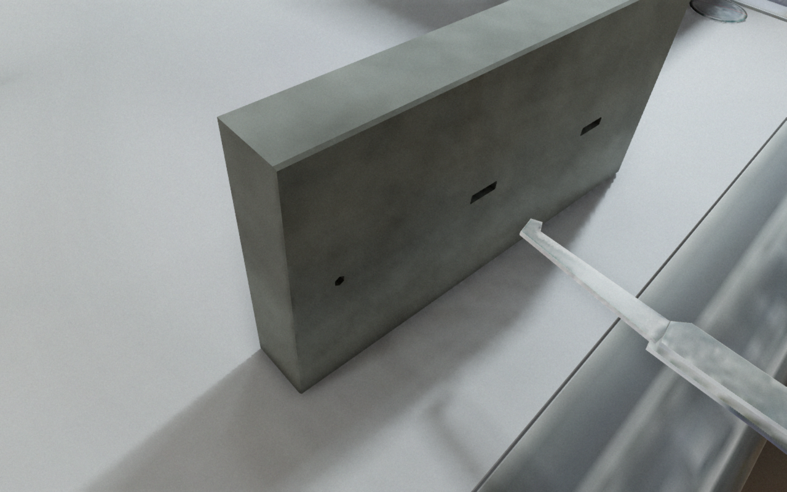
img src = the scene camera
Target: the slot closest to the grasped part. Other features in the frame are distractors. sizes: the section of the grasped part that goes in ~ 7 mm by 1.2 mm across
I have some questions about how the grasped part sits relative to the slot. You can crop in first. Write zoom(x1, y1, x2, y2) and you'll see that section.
zoom(420, 110, 640, 330)
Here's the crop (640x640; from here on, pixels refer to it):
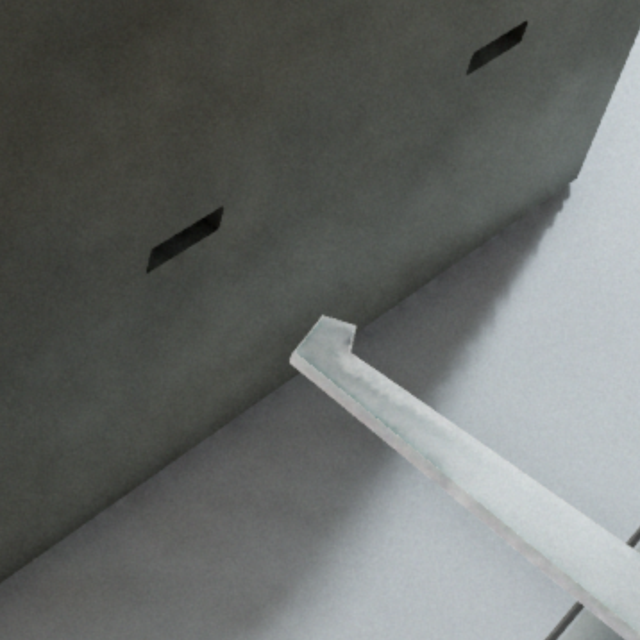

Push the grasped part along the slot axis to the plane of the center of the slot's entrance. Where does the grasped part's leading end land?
[195, 255]

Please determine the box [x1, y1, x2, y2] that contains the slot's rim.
[145, 204, 224, 274]

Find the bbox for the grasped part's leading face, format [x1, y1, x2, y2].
[274, 310, 328, 353]

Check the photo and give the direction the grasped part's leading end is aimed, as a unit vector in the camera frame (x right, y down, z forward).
[-0.64, -0.55, 0.53]

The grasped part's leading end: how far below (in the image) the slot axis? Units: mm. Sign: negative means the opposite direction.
0.6

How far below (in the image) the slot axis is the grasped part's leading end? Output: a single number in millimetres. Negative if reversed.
0.6

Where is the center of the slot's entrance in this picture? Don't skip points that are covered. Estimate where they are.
[185, 239]

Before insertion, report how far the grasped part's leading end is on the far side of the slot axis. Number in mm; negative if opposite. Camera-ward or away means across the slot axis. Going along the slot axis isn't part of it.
3.1

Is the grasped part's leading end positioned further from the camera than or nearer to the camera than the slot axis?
Further

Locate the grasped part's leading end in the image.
[301, 331]

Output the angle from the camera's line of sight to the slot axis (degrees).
64.5 degrees

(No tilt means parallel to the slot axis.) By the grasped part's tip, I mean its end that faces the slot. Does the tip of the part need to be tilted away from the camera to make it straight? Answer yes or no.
no

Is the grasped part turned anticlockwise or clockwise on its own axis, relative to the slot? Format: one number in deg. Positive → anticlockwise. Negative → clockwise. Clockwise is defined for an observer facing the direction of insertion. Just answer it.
-1.4

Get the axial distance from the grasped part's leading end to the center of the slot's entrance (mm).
10.8 mm

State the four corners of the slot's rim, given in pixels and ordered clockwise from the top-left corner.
[150, 249], [224, 204], [219, 229], [145, 274]

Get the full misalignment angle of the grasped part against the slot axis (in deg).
3.2 degrees

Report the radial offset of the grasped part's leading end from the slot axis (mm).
3.1 mm
